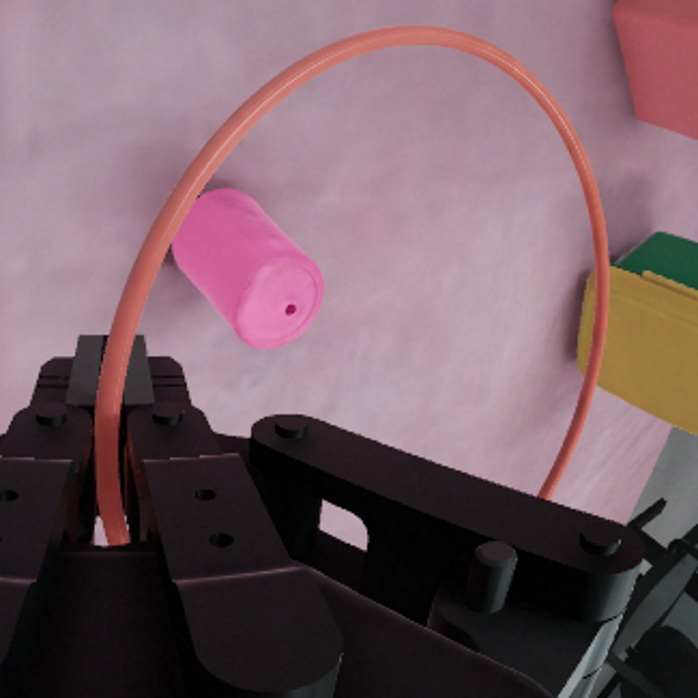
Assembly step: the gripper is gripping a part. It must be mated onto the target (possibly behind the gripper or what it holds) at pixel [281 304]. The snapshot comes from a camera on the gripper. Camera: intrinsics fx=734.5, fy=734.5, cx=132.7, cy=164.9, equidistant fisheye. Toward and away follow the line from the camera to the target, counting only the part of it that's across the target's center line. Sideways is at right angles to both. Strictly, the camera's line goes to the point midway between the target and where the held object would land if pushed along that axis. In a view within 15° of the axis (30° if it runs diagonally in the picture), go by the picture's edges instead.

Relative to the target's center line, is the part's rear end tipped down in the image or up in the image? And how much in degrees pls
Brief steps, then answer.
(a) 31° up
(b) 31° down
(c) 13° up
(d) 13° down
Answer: Leading end at (419, 379)
10 mm back along its center line: (453, 391)
If it were straight, that would be at (450, 403)
The difference has a component of 11.5 px up in the image
At about 5.02 px/mm, that's 11.5 / 5.02 = 2.3 mm
Its rear end leans asin(2.3 / 10) = 13° that way, so its leading end points down in the image
So: c
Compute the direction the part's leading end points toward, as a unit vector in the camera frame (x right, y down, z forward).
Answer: [-0.39, -0.04, 0.92]
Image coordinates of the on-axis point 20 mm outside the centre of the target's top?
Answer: (324, 341)
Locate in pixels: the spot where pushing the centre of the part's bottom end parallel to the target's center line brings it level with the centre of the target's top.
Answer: (299, 281)
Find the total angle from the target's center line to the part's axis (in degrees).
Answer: 15°
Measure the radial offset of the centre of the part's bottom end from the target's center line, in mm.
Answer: 7.4 mm
